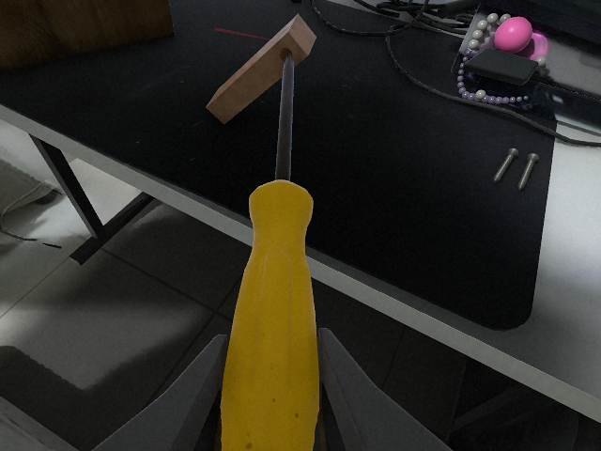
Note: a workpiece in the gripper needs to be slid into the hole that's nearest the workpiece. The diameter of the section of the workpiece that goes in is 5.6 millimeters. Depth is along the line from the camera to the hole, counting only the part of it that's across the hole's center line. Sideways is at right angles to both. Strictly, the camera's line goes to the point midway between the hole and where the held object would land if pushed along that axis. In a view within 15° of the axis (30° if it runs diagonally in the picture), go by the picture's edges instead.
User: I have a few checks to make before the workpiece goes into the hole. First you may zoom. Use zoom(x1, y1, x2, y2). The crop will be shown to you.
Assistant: zoom(220, 10, 320, 110)
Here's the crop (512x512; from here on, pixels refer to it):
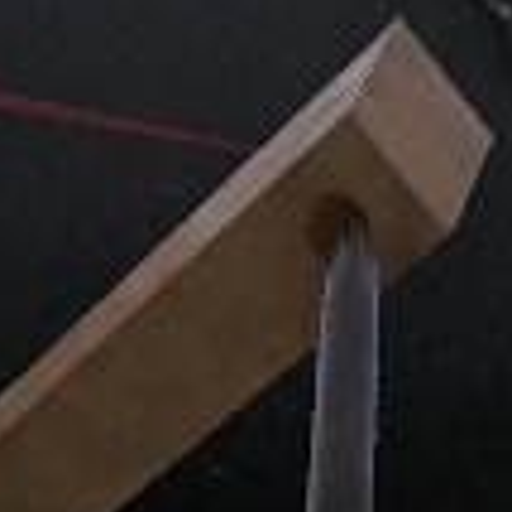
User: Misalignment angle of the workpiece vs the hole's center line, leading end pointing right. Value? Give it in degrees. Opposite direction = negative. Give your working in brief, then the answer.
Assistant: Leading end at (355, 226)
30 mm back along its center line: (346, 376)
If it were straight, that would be at (285, 365)
The difference has a component of 59.1 px right
At about 9.97 px/mm, that's 59.1 / 9.97 = 5.9 mm
Its rear end leans asin(5.9 / 30) = 11° that way, so its leading end points left
So: -11
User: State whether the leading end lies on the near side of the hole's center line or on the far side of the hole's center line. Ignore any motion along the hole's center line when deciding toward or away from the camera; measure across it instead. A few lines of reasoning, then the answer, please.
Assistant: Leading end at (355, 226), hole at (337, 229)
Gap along the axis ≈ 2.4 mm
Pushed straight in, it lands at (360, 217)
Its miss has a component of 22.8 px to the near side
Scale that way ≈ 8.22 px/mm
Offset = 22.8 / 8.22 = 2.8 mm
So: near side
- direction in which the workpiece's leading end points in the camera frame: [0.01, -0.79, 0.61]
